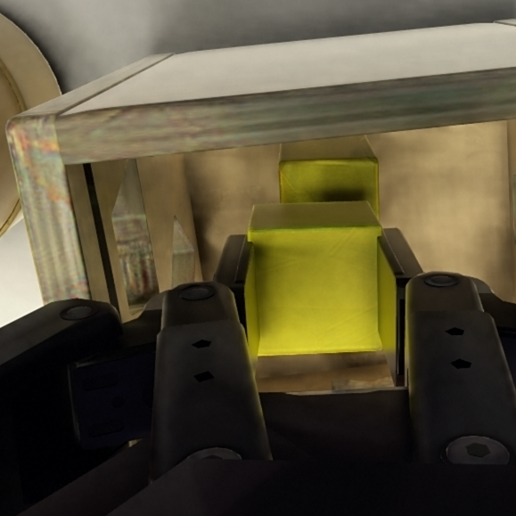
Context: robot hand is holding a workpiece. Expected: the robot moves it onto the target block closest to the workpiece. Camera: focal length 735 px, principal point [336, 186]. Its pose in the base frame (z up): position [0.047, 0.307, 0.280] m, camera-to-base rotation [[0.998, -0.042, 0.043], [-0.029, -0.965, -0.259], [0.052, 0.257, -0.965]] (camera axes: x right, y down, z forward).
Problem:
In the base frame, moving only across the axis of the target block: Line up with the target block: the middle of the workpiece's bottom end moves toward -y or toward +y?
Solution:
+y
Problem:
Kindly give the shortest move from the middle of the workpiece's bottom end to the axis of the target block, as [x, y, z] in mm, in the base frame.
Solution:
[6.0, 4.6, 0.0]
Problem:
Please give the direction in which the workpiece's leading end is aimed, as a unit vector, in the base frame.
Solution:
[-0.02, -0.08, -1.00]
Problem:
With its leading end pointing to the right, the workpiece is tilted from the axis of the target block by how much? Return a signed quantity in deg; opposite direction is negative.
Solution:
-1
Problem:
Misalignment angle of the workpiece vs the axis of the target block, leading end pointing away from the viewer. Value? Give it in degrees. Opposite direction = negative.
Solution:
4
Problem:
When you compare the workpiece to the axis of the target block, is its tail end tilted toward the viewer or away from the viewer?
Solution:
Toward
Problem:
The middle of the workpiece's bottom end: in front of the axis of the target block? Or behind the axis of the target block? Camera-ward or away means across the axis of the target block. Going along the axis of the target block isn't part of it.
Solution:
Behind
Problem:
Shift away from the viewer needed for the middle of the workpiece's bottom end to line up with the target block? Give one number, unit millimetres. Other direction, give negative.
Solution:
-4.2
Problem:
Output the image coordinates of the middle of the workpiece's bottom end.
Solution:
[312, 257]
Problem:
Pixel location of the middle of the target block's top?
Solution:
[330, 208]
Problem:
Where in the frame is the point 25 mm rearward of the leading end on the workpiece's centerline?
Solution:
[316, 287]
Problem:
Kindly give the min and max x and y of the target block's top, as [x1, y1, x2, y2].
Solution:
[277, 157, 380, 256]
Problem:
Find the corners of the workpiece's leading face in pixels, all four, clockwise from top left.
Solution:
[252, 203], [368, 200], [369, 308], [257, 313]
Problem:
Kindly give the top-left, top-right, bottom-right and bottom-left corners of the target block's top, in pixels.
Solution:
[277, 161], [379, 157], [380, 252], [282, 256]
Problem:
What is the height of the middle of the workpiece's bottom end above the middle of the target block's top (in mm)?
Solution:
28.1 mm
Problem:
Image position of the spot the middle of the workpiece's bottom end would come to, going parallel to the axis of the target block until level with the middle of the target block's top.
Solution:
[310, 223]
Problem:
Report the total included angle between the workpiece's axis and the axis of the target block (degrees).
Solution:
5°
